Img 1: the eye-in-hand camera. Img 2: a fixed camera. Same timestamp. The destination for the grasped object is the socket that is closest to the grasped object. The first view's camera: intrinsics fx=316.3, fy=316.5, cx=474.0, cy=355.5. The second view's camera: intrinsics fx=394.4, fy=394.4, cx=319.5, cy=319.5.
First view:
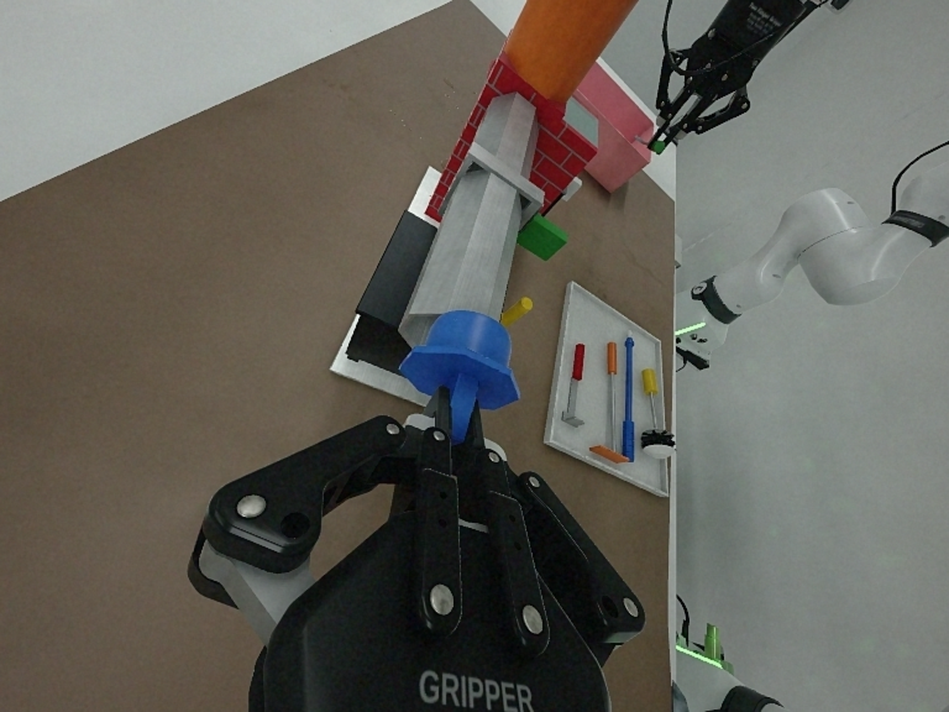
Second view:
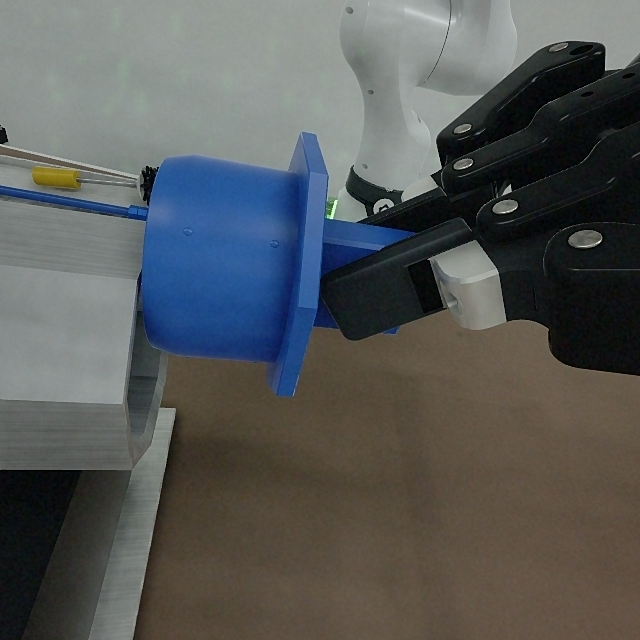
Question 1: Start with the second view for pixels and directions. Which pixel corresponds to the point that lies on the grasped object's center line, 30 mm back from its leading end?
(285, 270)
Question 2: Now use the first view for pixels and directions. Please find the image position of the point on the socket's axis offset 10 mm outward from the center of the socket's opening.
(441, 355)
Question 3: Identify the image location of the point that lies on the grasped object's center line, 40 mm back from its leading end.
(455, 396)
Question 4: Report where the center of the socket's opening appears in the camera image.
(445, 342)
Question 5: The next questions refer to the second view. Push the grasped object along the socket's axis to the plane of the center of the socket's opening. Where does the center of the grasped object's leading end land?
(159, 254)
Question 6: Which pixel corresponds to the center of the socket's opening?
(155, 343)
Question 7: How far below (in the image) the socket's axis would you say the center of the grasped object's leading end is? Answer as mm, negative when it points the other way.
-22.7
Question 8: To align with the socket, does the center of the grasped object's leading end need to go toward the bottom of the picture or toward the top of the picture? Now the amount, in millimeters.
down, 22.7 mm
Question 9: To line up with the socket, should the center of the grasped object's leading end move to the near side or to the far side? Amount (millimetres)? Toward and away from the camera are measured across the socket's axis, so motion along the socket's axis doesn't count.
far side, 7.6 mm
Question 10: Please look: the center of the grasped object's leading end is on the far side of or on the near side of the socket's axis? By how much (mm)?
near side, 7.6 mm
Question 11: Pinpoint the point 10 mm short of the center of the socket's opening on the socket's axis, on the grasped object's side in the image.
(195, 346)
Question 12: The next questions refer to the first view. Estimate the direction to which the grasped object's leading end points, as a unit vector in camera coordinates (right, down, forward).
[0.22, -0.84, 0.50]
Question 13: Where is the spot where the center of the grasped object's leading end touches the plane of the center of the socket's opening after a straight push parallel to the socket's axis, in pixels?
(472, 333)
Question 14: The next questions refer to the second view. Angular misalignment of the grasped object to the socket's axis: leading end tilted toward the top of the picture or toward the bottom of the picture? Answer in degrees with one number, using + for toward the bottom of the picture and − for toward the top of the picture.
0
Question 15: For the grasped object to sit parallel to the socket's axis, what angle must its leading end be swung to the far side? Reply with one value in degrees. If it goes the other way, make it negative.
-1
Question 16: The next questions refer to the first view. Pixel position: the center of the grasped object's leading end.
(472, 335)
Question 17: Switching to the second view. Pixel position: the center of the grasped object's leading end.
(164, 255)
